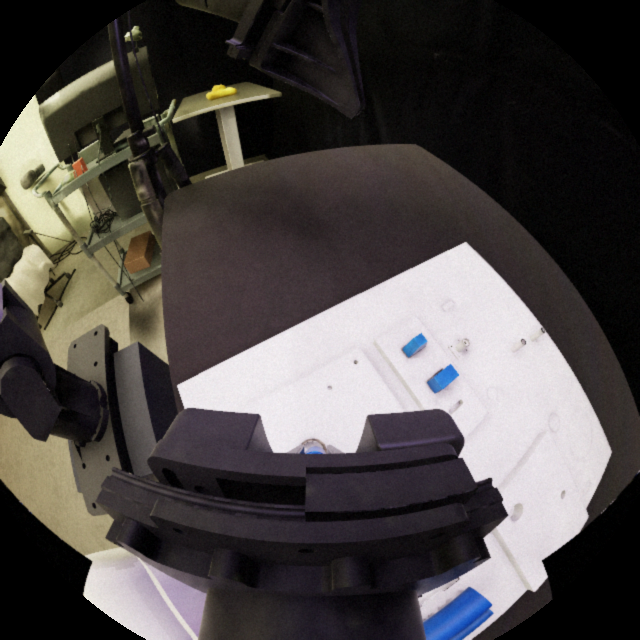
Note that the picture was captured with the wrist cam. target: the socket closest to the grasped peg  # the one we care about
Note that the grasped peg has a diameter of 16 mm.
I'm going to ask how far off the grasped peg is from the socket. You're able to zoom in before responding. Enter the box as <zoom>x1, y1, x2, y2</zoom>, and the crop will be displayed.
<zoom>260, 390, 360, 490</zoom>
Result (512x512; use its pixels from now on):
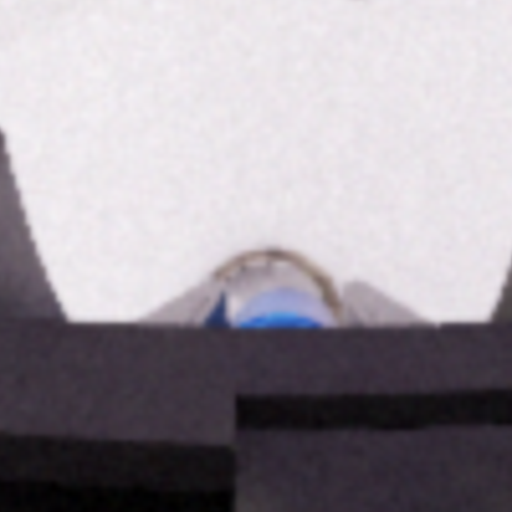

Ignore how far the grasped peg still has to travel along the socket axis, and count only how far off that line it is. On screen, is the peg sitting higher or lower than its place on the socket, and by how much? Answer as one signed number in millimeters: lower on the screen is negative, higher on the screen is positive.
-3.1 mm

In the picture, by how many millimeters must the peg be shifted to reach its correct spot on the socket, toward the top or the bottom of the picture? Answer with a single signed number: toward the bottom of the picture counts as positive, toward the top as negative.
-3.1 mm
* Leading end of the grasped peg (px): (284, 341)
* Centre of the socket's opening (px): (268, 320)
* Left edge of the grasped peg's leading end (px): (227, 341)
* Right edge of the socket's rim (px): (331, 321)
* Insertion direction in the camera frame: [-0.01, 0.50, 0.87]
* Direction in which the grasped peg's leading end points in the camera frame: [-0.01, 0.43, 0.90]

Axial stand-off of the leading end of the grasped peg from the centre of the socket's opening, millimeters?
Can't tell exactly when looking along the axis: probably 0 to 10 mm. A side view would settle it.
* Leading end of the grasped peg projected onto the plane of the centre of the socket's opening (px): (284, 341)
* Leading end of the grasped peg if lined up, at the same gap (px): (268, 320)
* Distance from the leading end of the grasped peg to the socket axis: 3.8 mm
